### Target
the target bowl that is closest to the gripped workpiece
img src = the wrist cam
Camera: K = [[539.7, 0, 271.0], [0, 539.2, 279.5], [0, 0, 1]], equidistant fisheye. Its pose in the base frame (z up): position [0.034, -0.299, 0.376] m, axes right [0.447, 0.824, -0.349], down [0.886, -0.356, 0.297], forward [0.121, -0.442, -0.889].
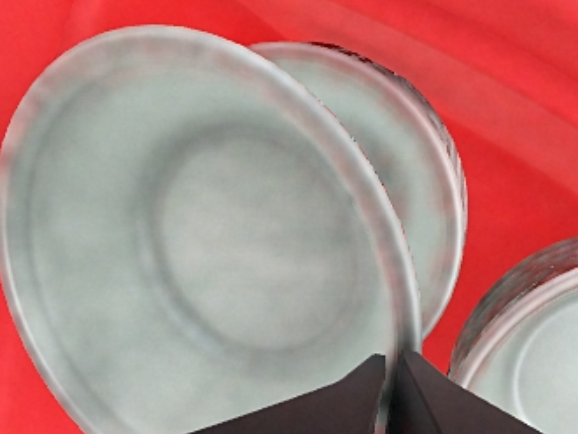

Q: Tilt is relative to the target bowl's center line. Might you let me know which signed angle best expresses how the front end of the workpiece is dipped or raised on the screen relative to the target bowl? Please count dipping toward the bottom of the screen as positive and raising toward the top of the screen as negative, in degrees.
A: -4.1°
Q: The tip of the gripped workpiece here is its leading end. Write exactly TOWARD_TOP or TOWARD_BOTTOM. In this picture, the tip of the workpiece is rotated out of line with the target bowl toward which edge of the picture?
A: TOWARD_TOP
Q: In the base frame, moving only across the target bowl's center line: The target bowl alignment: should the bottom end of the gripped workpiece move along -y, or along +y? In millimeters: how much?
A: 1.1 mm -y
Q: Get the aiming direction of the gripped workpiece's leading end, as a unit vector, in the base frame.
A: [0.00, 0.15, -0.99]
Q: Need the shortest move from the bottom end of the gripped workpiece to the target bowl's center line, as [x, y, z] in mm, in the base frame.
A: [-0.2, -1.1, 0.0]
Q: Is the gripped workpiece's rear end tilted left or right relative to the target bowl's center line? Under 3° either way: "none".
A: left
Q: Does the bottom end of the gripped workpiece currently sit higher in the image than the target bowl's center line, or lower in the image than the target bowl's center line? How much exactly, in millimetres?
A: 0.3 mm higher
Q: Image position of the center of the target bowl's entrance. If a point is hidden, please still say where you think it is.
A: (274, 231)
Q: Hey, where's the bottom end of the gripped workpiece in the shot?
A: (249, 247)
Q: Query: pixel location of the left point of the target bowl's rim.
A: (132, 220)
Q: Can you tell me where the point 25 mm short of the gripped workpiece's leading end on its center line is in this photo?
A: (209, 271)
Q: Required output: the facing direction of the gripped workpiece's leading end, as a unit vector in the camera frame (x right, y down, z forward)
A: [0.47, -0.35, 0.81]
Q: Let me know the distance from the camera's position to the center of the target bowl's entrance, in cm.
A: 21.5 cm
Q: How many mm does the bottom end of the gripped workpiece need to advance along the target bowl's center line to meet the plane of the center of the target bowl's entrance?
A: 27.6 mm
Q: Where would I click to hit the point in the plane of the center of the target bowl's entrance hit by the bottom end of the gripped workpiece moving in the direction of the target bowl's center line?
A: (276, 230)
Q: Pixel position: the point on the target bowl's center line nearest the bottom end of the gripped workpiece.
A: (247, 248)
